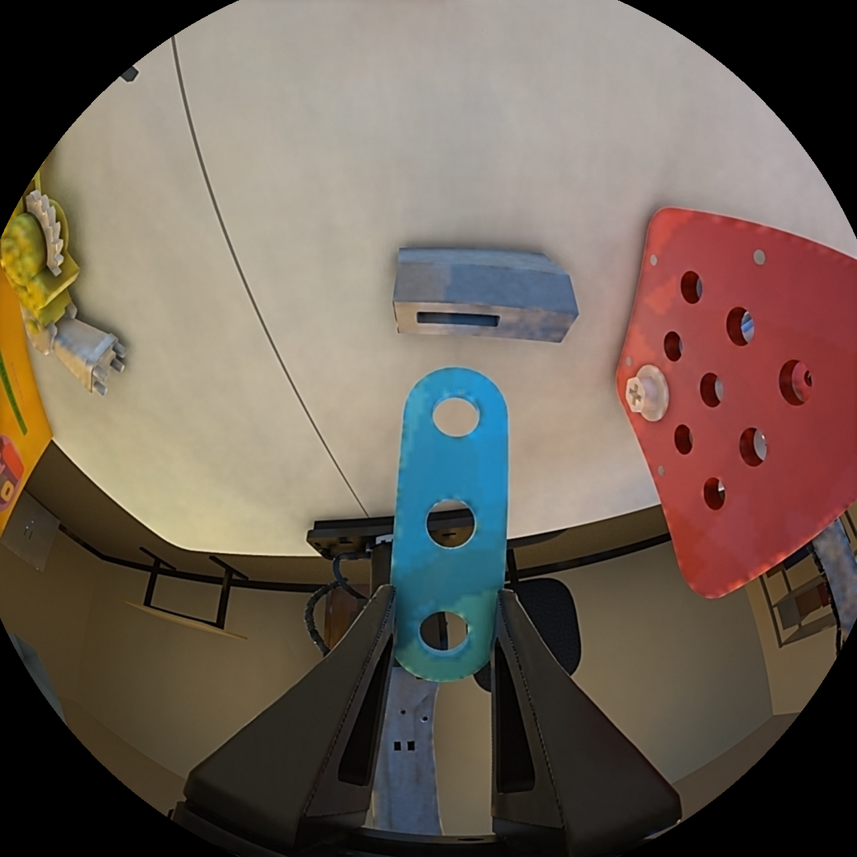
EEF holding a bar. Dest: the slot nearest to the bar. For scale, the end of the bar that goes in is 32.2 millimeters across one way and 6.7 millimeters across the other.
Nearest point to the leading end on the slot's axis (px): (457, 376)
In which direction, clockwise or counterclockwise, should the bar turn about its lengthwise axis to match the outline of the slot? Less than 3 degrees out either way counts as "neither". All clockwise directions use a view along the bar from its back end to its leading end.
neither
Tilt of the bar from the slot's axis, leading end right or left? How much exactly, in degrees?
Right, 1 degree
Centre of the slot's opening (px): (458, 318)
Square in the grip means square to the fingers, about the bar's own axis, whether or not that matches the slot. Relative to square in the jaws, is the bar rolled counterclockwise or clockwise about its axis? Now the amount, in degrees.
Clockwise, 1 degree
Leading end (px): (457, 370)
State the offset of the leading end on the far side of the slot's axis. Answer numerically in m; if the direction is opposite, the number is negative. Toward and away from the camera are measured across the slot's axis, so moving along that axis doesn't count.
-0.0050
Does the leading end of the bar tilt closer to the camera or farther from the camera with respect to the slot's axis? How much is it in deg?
Farther, 1 degree
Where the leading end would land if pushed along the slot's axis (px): (457, 311)
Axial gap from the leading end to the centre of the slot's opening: 0.0262 m
